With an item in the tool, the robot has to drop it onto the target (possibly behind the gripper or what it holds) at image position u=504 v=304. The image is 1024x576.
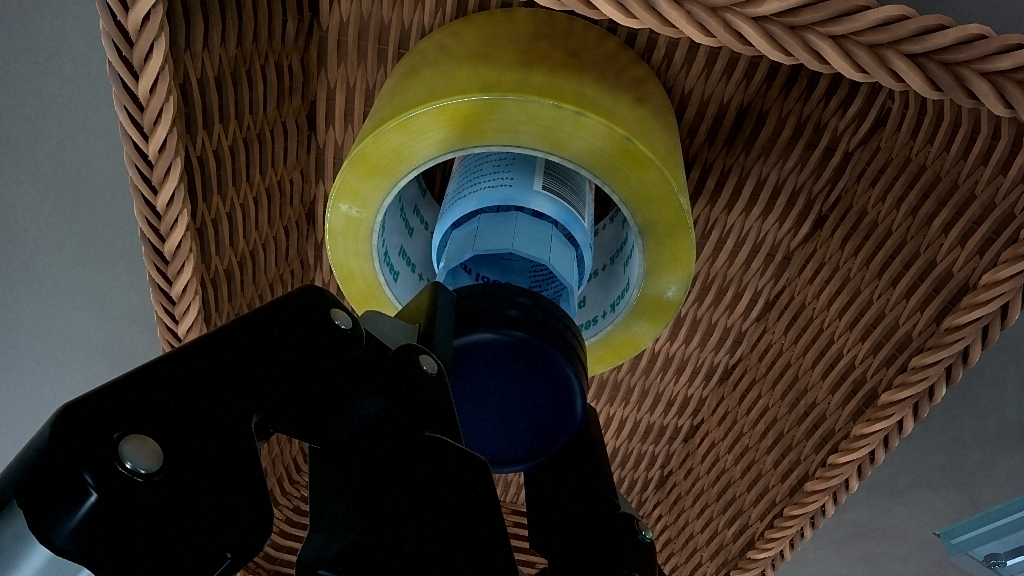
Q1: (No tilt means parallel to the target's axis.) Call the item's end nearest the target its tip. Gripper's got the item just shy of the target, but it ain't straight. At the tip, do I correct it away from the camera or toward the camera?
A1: Toward
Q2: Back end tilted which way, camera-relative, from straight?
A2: Toward the camera.
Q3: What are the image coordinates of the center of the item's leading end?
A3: (497, 356)
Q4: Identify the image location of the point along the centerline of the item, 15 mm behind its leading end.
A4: (491, 396)
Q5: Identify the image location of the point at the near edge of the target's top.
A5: (512, 248)
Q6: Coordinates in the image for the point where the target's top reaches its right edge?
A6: (576, 316)
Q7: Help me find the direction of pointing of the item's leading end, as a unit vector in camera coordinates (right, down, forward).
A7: [0.08, -0.54, 0.84]
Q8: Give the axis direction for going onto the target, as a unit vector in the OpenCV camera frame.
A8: [0.10, -0.66, 0.75]
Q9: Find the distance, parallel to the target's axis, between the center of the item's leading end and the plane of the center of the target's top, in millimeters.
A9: 19 mm
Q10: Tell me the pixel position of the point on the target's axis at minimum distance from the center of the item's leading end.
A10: (496, 356)
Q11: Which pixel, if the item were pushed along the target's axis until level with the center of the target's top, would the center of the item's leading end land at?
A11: (505, 305)
